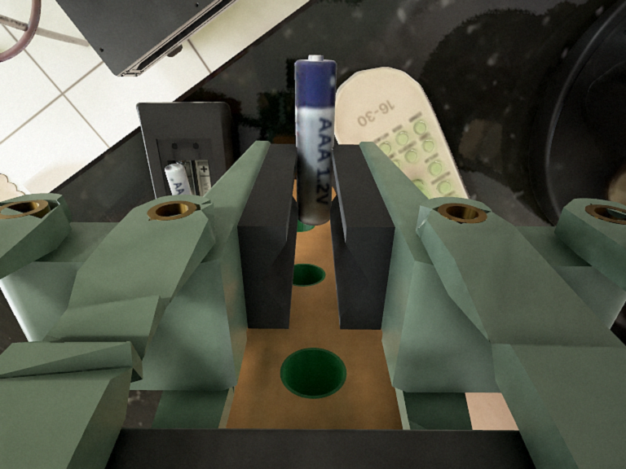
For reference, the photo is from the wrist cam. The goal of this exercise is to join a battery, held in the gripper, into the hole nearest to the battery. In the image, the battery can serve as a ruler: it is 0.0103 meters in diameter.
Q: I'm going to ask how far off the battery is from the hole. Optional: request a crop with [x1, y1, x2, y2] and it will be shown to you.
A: [160, 60, 440, 340]
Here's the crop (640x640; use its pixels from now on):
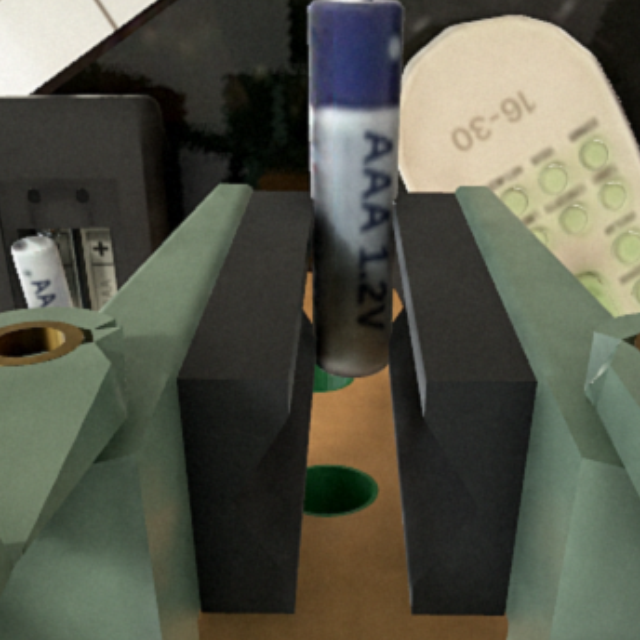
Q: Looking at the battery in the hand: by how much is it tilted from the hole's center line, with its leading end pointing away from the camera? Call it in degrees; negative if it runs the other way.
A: +5
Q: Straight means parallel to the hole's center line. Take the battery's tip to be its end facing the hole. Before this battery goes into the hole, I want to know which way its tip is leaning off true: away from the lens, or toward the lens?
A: Away from the lens
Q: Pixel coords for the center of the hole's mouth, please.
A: (327, 489)
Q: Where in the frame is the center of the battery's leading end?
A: (351, 363)
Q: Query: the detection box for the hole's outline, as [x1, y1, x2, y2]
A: [281, 466, 373, 513]
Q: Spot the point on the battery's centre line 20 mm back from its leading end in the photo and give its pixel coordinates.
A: (353, 216)
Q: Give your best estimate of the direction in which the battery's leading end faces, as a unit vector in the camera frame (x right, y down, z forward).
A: [-0.01, 0.87, 0.49]
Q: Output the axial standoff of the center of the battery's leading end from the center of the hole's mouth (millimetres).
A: 19
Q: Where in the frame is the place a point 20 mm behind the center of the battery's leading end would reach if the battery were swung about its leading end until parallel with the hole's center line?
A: (353, 212)
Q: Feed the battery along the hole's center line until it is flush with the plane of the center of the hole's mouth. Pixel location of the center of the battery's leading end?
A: (350, 487)
